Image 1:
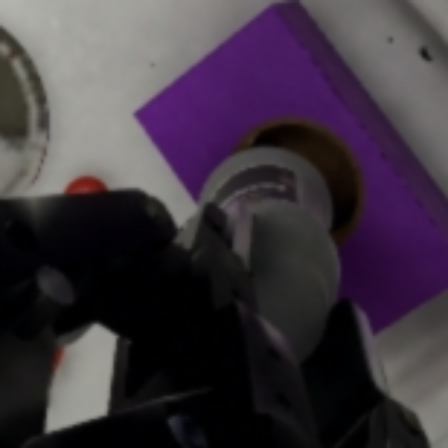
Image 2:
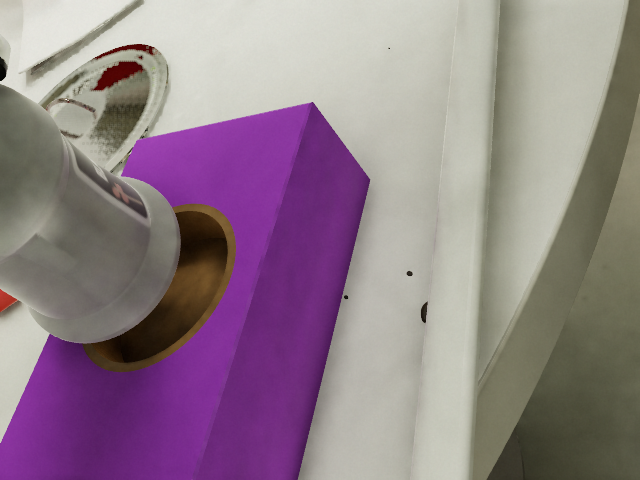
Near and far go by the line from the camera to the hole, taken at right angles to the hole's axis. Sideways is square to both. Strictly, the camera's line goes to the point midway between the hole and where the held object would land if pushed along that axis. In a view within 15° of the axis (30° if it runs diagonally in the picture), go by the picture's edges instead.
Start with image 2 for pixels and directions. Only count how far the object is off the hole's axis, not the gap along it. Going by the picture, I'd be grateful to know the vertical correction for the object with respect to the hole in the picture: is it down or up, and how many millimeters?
Up, 3 mm
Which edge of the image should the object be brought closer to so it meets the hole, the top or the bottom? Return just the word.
top
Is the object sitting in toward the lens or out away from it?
out
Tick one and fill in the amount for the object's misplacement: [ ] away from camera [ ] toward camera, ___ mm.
Away from camera, 7 mm
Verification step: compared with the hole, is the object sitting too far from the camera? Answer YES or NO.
YES
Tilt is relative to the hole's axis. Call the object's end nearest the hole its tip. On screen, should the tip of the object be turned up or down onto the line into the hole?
down
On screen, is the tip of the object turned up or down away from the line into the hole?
up
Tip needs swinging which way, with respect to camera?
Toward the camera.
